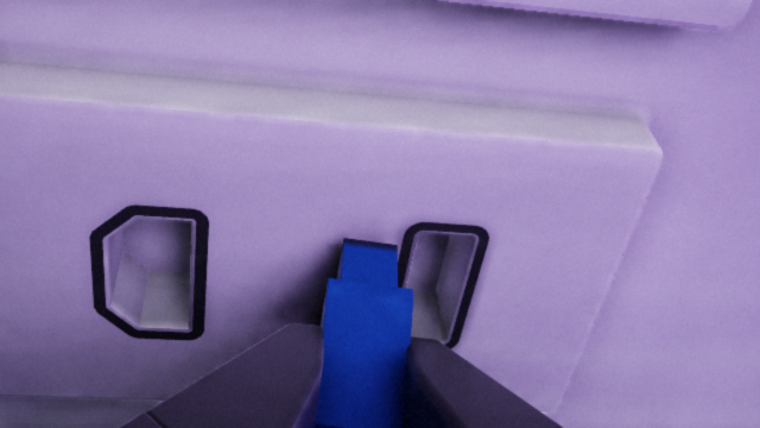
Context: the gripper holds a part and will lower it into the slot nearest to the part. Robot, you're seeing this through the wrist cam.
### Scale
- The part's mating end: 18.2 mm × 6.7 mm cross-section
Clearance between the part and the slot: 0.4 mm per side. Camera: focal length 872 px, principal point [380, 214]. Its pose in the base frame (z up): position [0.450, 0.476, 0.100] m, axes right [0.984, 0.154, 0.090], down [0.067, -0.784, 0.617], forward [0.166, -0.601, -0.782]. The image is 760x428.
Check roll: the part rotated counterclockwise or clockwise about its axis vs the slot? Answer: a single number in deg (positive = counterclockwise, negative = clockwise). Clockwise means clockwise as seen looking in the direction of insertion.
0

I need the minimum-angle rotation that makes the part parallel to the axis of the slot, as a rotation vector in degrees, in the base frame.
[1, 6, 0]

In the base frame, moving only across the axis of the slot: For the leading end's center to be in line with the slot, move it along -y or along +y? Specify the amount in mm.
-y, 1.1 mm

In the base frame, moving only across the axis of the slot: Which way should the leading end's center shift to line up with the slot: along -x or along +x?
+x

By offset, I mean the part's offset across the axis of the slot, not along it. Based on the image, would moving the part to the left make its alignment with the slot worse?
Yes

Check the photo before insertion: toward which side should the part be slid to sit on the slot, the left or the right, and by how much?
The right, 9.6 mm

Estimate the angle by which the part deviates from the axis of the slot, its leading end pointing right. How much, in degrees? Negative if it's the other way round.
6

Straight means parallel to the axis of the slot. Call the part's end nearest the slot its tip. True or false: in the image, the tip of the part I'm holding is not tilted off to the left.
True

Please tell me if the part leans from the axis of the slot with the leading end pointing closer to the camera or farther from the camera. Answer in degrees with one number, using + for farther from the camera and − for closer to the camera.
3

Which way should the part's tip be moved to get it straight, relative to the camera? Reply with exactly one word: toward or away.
toward

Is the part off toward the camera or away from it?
toward

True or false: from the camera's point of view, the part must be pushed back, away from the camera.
True

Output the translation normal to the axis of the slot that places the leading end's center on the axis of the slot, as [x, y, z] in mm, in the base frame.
[10.3, -1.1, 0.0]

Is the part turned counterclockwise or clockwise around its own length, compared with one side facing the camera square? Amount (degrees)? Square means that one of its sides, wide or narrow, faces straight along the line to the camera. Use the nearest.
Clockwise, 6°

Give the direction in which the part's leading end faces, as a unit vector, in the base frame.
[0.11, -0.02, -0.99]
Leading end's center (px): [359, 296]
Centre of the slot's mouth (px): [433, 291]
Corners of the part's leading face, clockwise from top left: [343, 237], [397, 245], [374, 349], [325, 343]
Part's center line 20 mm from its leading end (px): [354, 417]
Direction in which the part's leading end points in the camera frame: [0.01, -0.59, 0.81]
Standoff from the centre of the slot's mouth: 2.9 mm
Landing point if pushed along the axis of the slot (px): [358, 280]
